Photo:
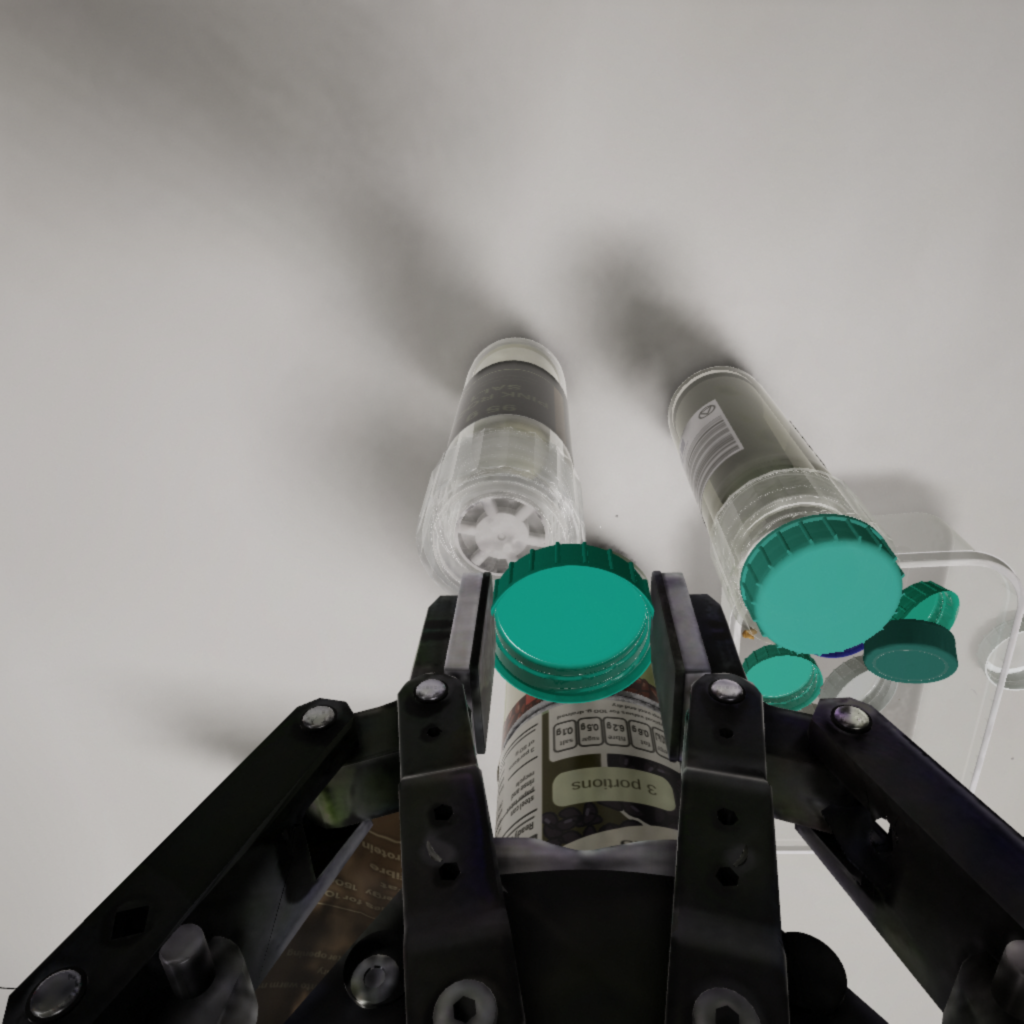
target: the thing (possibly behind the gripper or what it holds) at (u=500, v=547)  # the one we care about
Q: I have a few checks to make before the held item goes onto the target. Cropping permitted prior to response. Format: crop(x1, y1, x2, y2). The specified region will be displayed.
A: crop(310, 330, 810, 830)
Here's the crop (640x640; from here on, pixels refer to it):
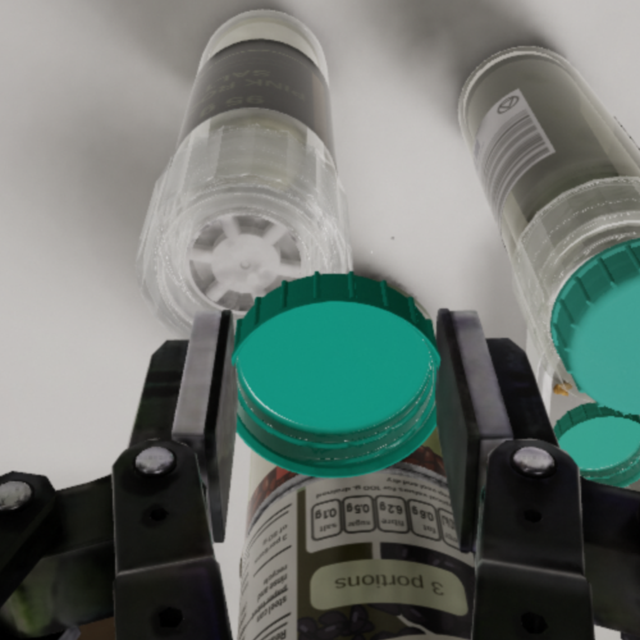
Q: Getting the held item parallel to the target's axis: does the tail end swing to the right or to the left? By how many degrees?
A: 1° right
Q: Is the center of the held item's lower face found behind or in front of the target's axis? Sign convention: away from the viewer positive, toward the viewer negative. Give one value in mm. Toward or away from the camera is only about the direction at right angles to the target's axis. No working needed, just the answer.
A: 0.4
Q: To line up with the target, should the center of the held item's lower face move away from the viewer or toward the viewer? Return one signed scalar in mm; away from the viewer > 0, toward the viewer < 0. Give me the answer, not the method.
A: -0.4
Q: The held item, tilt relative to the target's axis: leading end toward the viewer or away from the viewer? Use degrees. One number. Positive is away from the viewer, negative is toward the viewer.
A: -1
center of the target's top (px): [243, 278]
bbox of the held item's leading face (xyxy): [229, 266, 438, 432]
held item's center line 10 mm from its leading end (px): [334, 388]
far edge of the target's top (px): [244, 350]
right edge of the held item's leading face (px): [438, 357]
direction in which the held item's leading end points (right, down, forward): [0.05, -0.51, 0.86]
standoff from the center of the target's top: 25.3 mm
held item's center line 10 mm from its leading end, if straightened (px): [334, 387]
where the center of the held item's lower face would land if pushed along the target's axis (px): [328, 282]
